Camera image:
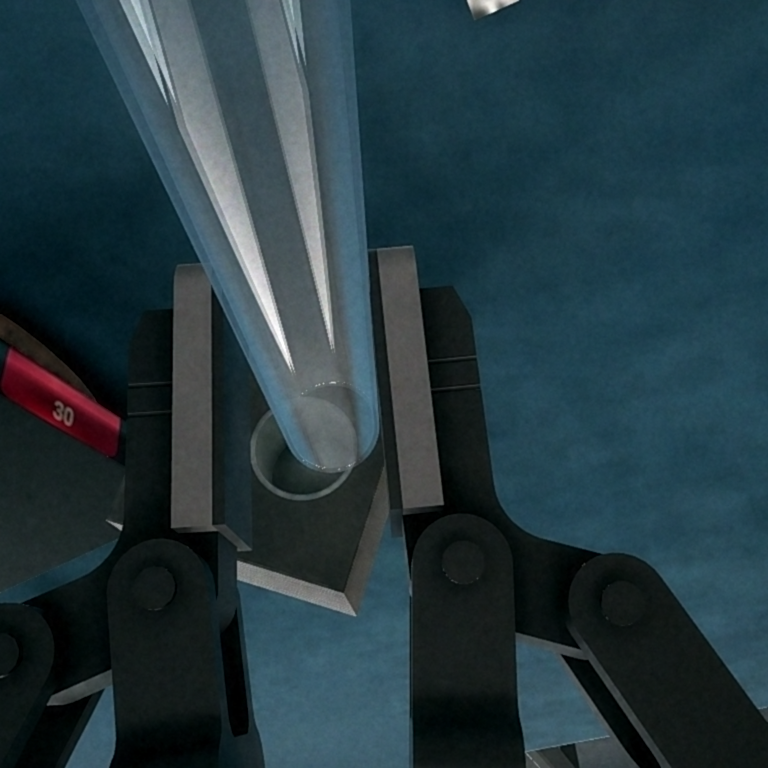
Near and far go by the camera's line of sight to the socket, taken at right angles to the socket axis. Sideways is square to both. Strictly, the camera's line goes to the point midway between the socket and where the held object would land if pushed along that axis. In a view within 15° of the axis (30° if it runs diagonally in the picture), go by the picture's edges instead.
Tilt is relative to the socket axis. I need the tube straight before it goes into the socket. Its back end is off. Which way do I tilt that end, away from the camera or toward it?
Away from the camera.
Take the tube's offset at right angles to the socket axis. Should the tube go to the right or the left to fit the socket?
It should go to the left.
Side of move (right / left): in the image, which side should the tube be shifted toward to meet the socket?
Left
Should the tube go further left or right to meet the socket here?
left
